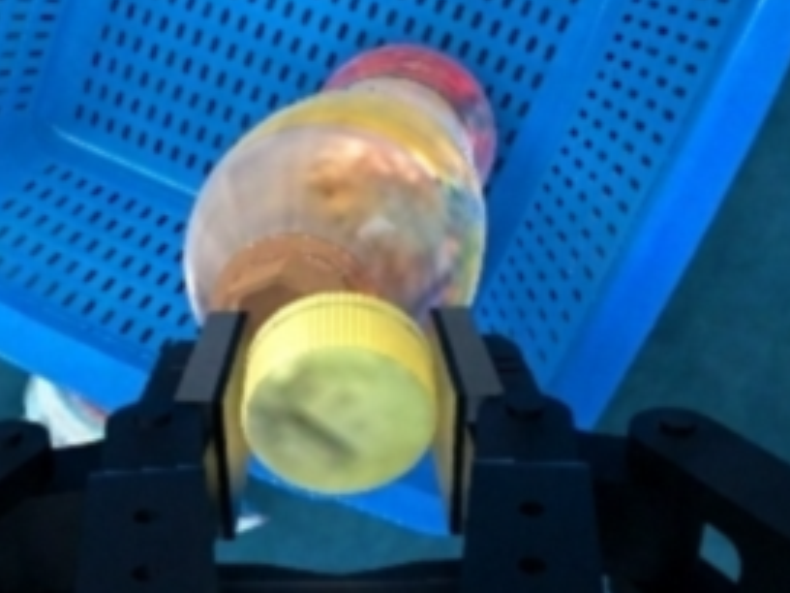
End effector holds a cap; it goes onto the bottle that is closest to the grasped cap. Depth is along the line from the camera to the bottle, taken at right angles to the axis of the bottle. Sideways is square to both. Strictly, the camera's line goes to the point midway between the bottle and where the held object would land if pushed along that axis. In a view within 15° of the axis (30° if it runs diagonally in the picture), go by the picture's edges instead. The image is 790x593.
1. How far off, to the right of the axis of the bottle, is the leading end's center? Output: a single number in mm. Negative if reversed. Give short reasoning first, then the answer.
Leading end at (339, 372), bottle at (280, 345)
Gap along the axis ≈ 5.6 mm
Pushed straight on, it lands at (344, 358)
Its miss has a component of 64.1 px to the right
Scale that way ≈ 5.95 px/mm
Offset = 64.1 / 5.95 = 10.8 mm
Final answer: 10.8
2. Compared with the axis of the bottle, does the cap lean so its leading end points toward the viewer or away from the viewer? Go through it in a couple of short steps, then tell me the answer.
Leading end at (339, 372)
10 mm back along its center line: (340, 409)
If it were straight, that would be at (330, 399)
The difference has a component of 6.1 px away from the viewer
At about 5.78 px/mm, that's 6.1 / 5.78 = 1.1 mm
Its tail end leans asin(1.1 / 10) = 6° that way, so its leading end points toward the viewer
Final answer: Toward
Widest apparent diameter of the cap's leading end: 187 px
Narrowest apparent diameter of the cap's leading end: 153 px
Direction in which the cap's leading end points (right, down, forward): [-0.01, -0.50, 0.86]
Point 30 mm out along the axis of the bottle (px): (236, 427)
